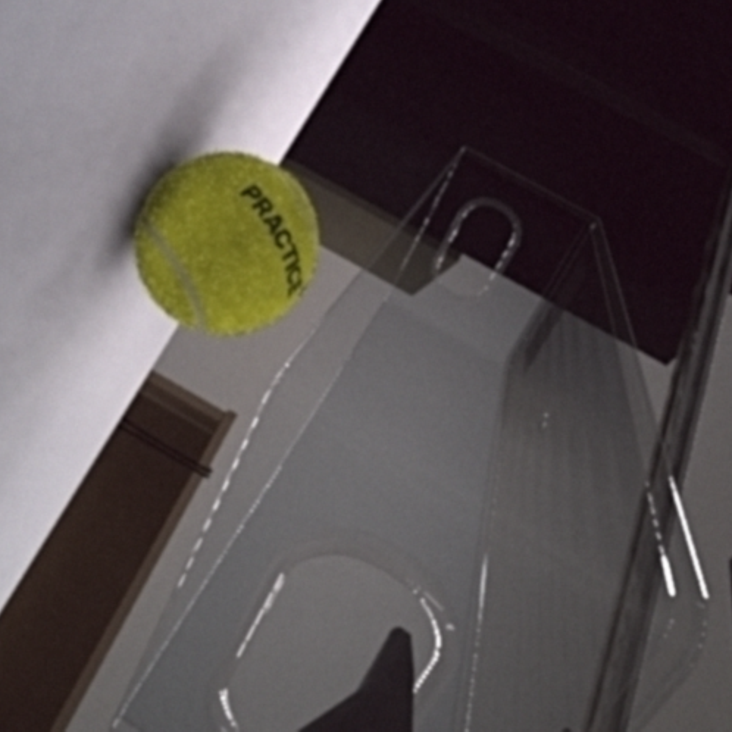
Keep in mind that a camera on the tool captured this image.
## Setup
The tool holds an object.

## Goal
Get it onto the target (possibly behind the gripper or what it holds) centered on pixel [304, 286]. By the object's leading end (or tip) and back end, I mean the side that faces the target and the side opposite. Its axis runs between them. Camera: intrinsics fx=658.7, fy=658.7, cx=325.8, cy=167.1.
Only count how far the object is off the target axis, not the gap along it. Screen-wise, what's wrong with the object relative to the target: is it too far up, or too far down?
It's too far up on the screen.
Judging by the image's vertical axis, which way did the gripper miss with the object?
Up
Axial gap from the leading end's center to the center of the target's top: 22.7 mm
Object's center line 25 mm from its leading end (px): [424, 349]
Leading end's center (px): [362, 313]
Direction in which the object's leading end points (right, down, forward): [-0.87, -0.46, 0.21]
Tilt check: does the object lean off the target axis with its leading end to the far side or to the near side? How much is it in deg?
9° to the far side
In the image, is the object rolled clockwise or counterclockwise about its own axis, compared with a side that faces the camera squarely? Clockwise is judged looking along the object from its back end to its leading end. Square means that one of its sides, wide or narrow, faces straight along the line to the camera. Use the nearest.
Counterclockwise
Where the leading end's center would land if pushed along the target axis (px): [307, 282]
